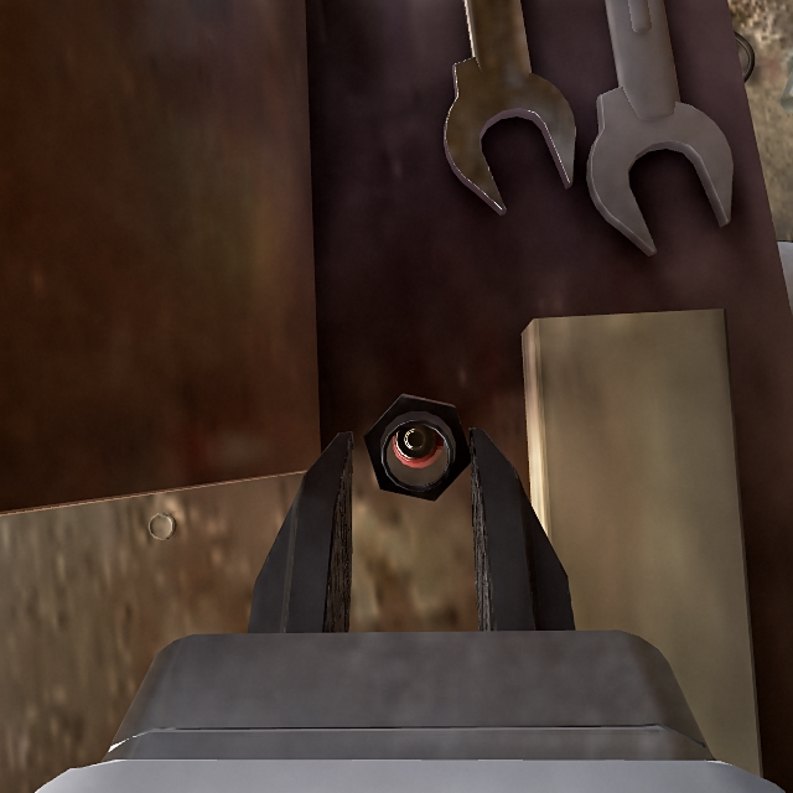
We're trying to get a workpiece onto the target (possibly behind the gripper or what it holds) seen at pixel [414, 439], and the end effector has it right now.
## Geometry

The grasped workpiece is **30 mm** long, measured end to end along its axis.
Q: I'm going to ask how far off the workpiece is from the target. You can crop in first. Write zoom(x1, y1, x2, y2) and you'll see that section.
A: zoom(330, 360, 490, 520)
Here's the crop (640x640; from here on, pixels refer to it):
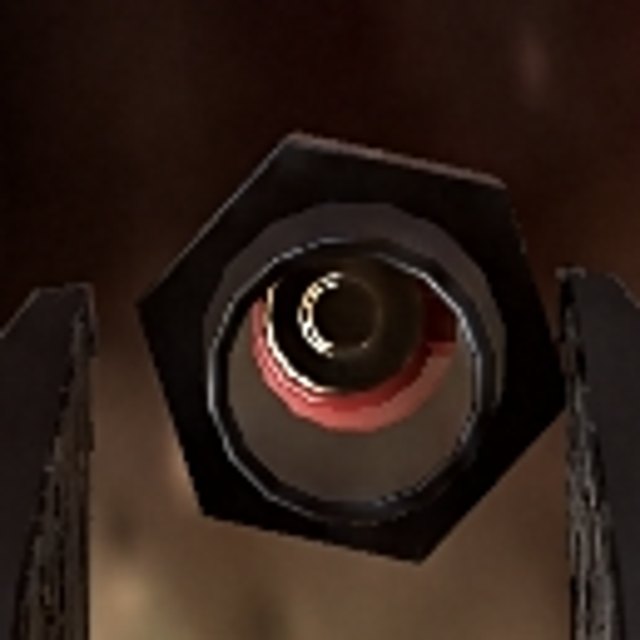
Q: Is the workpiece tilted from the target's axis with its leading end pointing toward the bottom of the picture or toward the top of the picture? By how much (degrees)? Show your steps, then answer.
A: Leading end at [354, 326]
30 mm back along its center line: [351, 381]
If it were straight, that would be at [343, 328]
The difference has a component of 53.1 px toward the bottom of the picture
At about 19.8 px/mm, that's 53.1 / 19.8 = 2.7 mm
Its rear end leans asin(2.7 / 30) = 5° that way, so its leading end points toward the top of the picture
So: up, 5°
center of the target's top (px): [341, 315]
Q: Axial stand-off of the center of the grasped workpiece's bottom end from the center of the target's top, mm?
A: Can't tell exactly when looking along the axis: probably 0 to 18 mm. A side view would settle it.
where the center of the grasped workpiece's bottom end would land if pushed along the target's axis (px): [359, 325]
